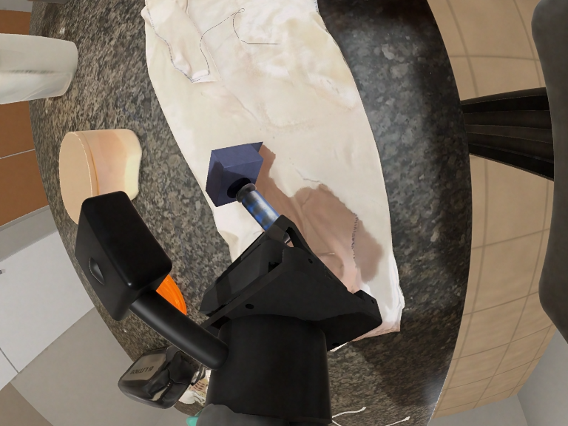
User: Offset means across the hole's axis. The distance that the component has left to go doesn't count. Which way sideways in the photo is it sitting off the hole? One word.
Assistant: right
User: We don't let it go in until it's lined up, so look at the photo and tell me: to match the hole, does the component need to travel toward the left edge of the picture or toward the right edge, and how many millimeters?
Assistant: Toward the left edge, 2 mm
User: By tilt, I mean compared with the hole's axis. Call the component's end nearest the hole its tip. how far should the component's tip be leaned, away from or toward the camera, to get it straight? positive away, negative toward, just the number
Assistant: +9°
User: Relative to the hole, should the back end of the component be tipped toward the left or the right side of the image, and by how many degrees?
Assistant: Toward the left side, 4 degrees
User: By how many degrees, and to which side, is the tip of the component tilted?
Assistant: 4° to the left
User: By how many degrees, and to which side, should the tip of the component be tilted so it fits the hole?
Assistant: 4° to the right
